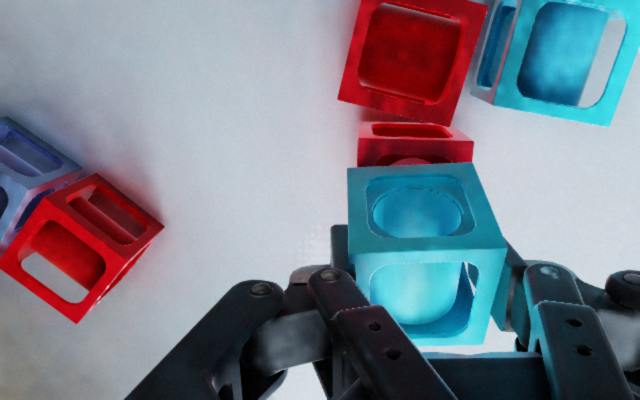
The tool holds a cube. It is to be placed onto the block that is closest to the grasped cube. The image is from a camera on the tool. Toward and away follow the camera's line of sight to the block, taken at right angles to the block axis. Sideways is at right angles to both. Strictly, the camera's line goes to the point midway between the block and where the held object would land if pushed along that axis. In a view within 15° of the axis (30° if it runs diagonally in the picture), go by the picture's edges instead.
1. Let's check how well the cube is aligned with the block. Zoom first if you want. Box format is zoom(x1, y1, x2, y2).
zoom(280, 60, 590, 370)
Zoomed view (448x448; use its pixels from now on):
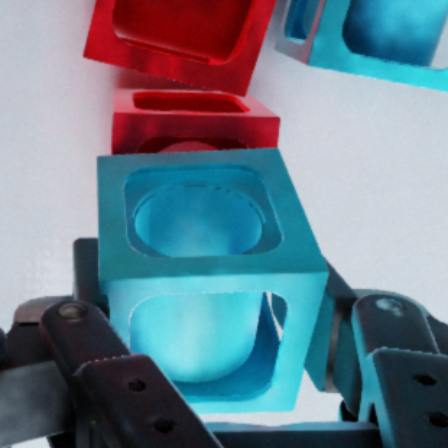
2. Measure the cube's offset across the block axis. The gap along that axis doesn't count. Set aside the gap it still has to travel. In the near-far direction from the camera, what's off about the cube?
It's too far from the camera.
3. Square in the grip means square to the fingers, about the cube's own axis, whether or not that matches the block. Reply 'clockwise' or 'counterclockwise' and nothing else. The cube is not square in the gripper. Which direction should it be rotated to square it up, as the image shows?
clockwise
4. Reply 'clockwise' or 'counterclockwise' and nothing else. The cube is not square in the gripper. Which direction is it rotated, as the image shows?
counterclockwise
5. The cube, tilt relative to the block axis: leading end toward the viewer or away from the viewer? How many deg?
Toward, 19 degrees
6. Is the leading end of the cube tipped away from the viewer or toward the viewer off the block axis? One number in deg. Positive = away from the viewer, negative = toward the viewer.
-19
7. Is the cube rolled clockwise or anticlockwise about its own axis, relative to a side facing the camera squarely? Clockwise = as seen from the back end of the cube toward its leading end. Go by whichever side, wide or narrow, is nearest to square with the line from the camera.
Clockwise
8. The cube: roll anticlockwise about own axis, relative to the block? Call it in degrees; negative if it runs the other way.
2
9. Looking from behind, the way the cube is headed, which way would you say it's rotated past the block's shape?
Counterclockwise.
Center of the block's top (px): x=191, y=194
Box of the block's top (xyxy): [109, 113, 282, 271]
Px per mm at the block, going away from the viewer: 3.4
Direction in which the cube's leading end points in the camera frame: [0.00, -0.60, 0.80]
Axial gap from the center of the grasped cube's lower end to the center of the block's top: 10.8 mm
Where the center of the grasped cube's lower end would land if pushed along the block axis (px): x=178, y=208
